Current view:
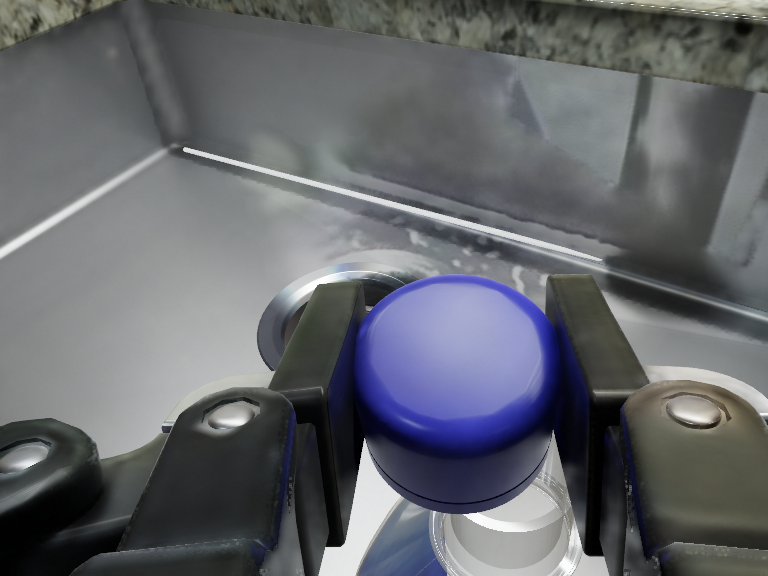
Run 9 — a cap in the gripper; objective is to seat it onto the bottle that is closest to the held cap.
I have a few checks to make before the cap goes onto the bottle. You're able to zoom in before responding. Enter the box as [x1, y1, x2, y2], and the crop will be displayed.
[260, 146, 690, 576]
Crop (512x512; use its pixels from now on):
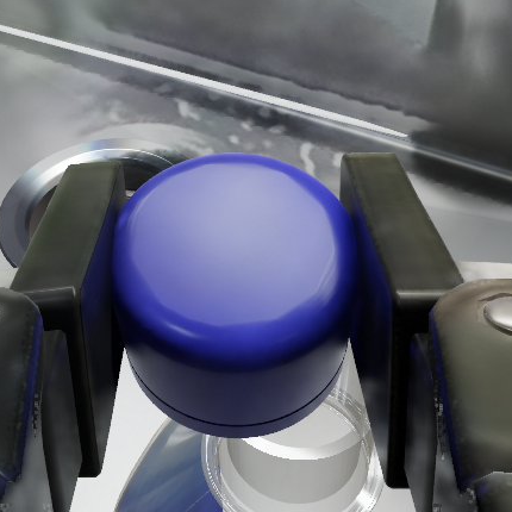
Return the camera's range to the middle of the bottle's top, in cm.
12.3 cm
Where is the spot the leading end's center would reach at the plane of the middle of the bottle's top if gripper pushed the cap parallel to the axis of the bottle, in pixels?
(237, 394)
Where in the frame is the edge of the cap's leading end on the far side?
(236, 242)
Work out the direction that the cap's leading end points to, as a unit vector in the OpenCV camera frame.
[0.10, 0.65, 0.75]
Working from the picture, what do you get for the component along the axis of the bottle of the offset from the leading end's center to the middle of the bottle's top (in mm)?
16 mm
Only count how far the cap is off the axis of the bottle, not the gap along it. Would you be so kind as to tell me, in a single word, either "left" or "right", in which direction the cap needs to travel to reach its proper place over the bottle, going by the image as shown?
right
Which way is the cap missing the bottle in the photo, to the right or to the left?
It's missing it to the left.
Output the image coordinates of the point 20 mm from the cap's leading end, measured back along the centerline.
(230, 248)
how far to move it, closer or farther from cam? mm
farther, 3 mm
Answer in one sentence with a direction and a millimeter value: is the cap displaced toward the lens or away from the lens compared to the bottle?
It is displaced 3 mm toward the lens.
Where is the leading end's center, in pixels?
(234, 331)
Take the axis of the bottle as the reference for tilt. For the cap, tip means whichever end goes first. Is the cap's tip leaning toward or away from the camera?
It's leaning away from the camera.
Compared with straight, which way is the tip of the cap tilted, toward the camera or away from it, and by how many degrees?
Away from the camera, 8°
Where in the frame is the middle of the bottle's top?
(295, 381)
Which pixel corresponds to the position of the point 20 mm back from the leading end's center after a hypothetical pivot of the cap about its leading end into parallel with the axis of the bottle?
(228, 230)
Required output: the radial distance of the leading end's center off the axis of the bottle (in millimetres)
9 mm
